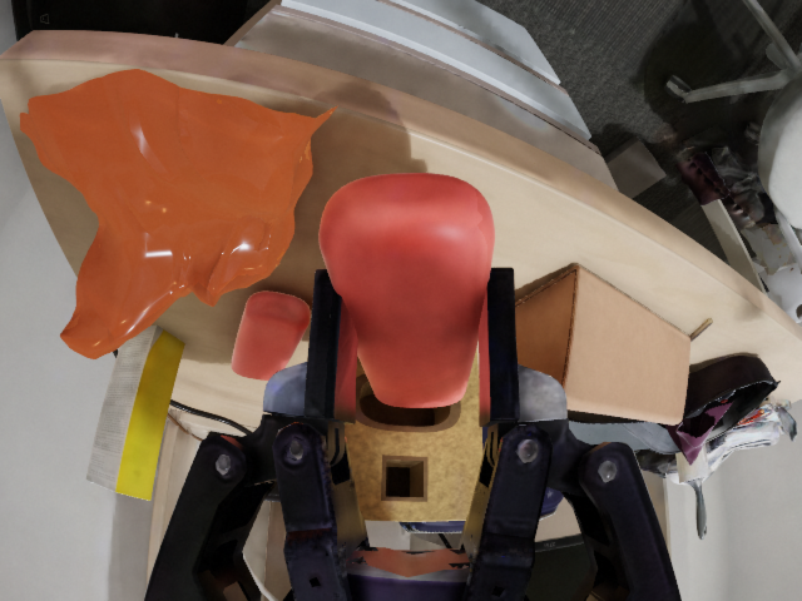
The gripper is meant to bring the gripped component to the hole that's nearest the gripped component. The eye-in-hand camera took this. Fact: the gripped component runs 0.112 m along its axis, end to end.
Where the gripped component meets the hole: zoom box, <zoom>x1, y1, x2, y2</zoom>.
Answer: <zoom>280, 60, 760, 540</zoom>
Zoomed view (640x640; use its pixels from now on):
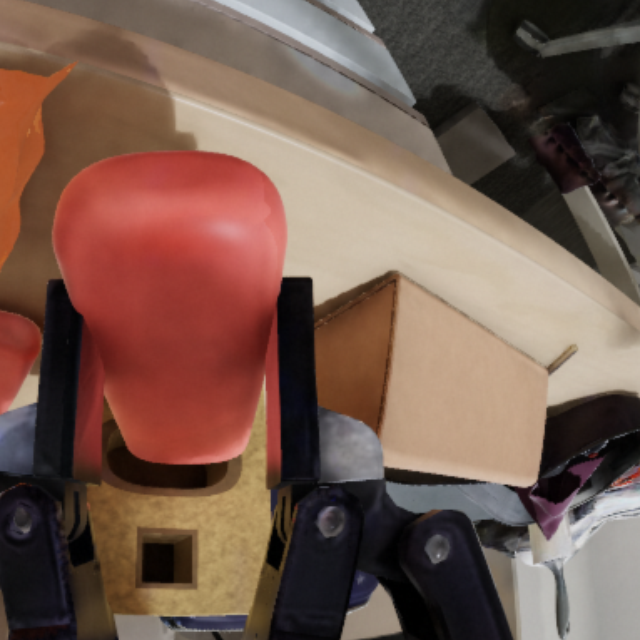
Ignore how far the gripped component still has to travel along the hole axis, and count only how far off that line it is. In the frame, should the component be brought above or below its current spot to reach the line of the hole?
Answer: Below
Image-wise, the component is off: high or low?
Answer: High
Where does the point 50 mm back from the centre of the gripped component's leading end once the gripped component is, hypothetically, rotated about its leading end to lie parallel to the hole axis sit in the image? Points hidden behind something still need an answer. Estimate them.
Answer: [234, 367]
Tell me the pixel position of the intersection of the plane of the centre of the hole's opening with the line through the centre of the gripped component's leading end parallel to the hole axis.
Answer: [182, 438]
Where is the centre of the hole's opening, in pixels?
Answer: [169, 455]
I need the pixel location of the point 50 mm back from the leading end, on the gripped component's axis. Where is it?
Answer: [181, 364]
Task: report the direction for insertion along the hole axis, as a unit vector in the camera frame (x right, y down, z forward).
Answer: [-0.19, 0.50, 0.84]
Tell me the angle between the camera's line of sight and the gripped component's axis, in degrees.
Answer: 19.1°
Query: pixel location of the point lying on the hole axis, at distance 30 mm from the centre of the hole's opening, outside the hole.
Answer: [190, 427]
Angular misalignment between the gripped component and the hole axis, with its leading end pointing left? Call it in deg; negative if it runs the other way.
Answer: -15.0
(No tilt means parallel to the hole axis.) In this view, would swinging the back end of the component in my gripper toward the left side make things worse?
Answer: Yes
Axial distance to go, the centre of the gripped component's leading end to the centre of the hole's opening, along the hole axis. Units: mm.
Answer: 7 mm
